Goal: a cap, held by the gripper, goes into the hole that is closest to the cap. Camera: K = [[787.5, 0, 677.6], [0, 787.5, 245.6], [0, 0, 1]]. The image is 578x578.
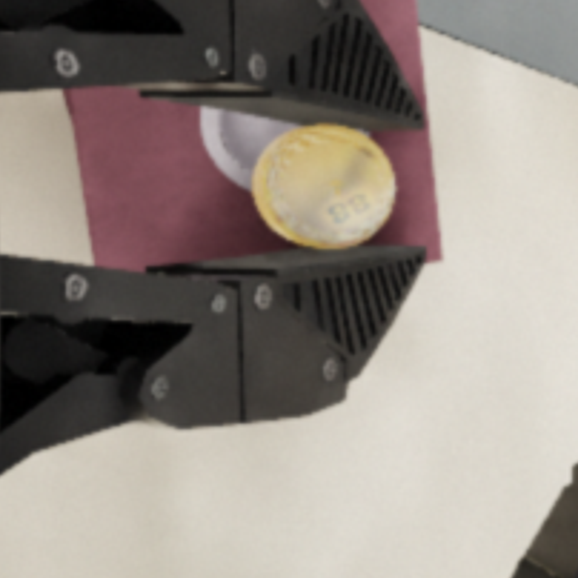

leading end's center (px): (319, 186)
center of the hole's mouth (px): (288, 124)
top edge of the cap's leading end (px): (317, 126)
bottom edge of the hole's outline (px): (291, 186)
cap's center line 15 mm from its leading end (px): (331, 187)
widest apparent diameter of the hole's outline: 139 px
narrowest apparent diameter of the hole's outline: 123 px
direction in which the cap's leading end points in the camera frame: [-0.57, -0.07, 0.82]
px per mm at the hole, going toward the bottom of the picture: 3.8
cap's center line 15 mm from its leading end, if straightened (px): (320, 187)
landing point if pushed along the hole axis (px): (318, 186)
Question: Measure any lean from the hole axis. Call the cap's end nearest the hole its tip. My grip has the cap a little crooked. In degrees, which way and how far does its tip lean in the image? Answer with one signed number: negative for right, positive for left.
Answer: 9°
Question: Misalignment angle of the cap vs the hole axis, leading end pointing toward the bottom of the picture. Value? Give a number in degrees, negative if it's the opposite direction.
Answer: 0
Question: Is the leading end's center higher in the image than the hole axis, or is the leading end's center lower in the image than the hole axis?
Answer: lower
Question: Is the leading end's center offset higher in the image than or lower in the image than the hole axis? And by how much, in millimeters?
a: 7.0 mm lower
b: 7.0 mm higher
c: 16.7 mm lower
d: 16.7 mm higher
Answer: c
